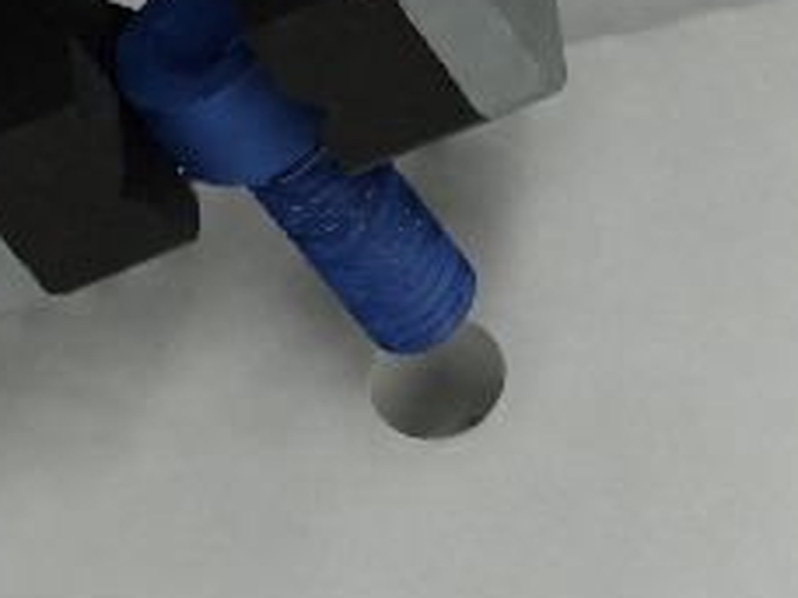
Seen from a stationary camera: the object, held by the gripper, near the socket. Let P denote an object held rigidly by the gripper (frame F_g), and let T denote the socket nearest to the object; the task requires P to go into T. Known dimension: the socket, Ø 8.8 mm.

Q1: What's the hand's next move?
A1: Tilt the object's top 15° to the right and 18° nearer to the camera, pivoting on its bottom. Move the object 0.8 mm to the left and 1.5 mm nearer to the camera. Then push it straight in.
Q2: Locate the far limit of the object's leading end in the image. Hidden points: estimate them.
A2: (413, 263)
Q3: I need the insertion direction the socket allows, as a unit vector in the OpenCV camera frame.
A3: [0.17, 0.42, 0.89]
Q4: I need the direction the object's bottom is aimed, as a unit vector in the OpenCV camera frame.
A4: [0.48, 0.55, 0.68]
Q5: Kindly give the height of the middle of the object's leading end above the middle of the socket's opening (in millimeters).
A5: 6.7 mm
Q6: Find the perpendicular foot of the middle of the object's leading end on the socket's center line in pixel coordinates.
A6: (418, 328)
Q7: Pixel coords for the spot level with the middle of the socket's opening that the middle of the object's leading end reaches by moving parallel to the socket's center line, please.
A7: (441, 354)
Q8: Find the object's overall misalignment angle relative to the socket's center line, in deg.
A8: 23°
